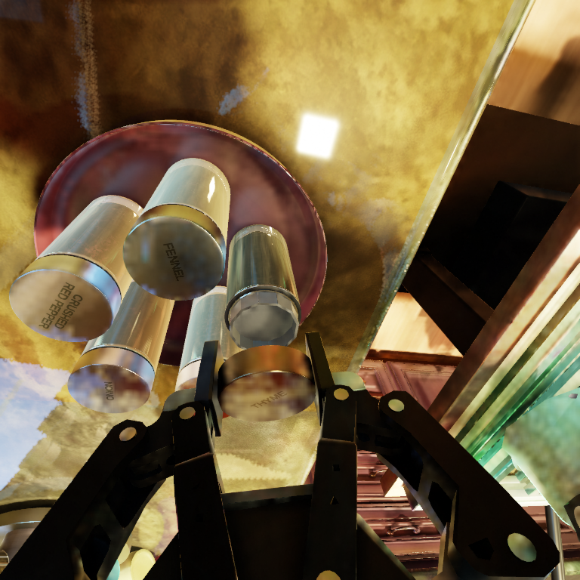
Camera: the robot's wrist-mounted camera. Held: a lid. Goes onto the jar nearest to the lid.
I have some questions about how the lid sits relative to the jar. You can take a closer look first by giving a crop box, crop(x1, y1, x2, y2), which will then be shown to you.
crop(190, 260, 360, 430)
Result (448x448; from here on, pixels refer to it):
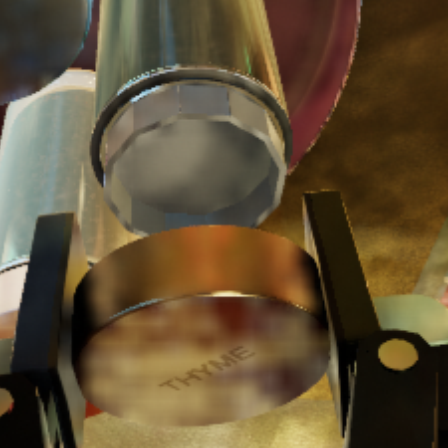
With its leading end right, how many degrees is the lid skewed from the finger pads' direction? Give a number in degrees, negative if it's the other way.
-1.3
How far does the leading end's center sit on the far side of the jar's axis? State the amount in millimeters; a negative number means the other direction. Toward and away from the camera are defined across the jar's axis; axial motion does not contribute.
-2.4
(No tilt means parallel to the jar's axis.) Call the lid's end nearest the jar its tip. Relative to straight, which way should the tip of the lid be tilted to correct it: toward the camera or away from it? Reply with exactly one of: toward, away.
away
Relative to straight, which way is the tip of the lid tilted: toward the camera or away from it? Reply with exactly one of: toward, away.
toward
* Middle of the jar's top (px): [195, 184]
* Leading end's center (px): [200, 300]
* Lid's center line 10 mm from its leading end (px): [204, 352]
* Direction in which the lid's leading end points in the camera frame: [-0.12, -0.70, 0.71]
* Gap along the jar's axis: 32.2 mm
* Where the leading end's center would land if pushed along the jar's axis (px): [191, 176]
